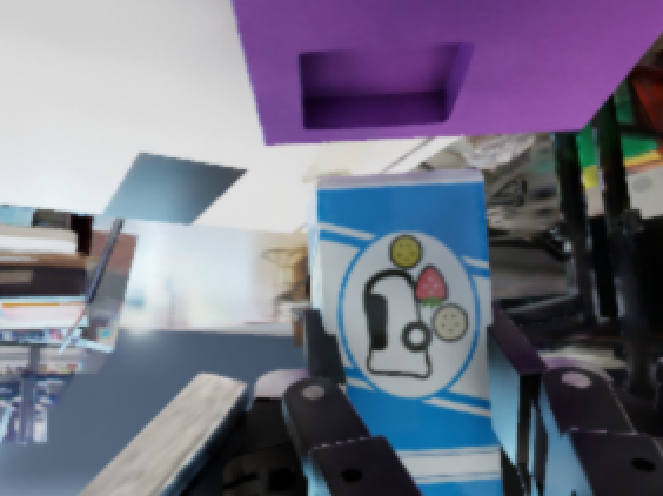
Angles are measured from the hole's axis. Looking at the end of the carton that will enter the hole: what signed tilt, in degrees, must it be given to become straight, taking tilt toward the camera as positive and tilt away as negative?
-15°
